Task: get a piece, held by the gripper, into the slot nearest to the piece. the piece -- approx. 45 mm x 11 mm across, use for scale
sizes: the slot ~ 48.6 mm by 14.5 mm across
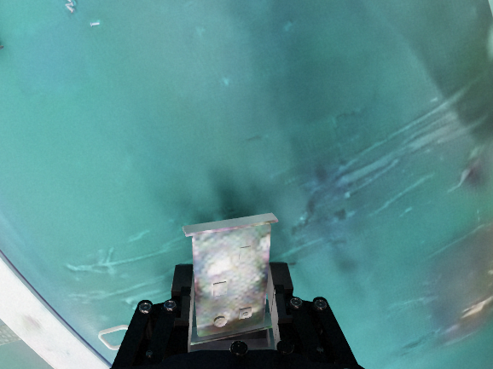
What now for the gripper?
Swing the piece's tail end 4 degrees toward the viewer, pivoting on its leading end. Roll it 15 degrees clockwise, as seen from its tail end. Shift the piece 0.0037 m to the left and 0.0022 m away from the viewer. Then guide it straight in.
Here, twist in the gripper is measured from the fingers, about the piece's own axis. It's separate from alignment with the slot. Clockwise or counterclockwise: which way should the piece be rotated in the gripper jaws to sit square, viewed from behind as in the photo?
Clockwise
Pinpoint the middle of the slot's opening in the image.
(223, 338)
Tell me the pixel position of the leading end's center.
(230, 329)
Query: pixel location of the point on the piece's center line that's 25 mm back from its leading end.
(230, 292)
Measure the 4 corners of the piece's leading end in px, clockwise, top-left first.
(183, 330), (268, 313), (275, 327), (188, 346)
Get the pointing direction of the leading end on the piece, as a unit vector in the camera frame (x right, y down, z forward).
[0.02, 0.94, 0.34]
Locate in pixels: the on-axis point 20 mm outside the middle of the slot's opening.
(222, 313)
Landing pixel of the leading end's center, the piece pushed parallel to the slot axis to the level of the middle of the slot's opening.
(230, 341)
